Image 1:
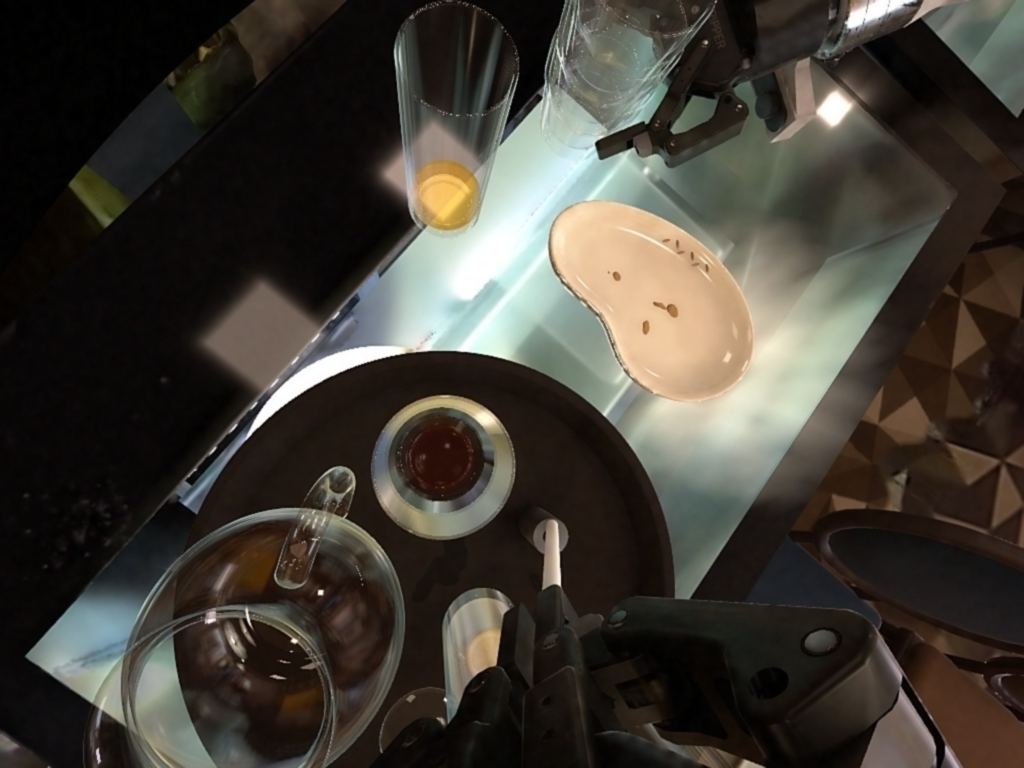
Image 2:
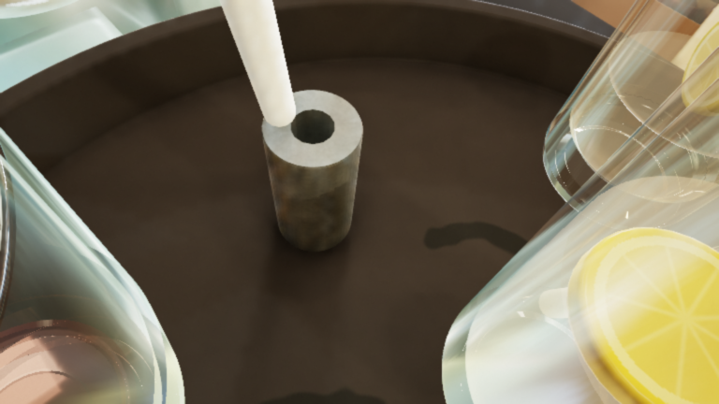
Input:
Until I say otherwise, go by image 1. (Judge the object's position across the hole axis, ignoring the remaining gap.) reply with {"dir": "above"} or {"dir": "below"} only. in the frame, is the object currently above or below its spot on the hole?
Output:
{"dir": "above"}
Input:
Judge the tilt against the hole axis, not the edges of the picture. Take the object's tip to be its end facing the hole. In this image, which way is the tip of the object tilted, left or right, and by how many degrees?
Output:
Right, 15 degrees
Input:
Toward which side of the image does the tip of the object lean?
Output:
Right
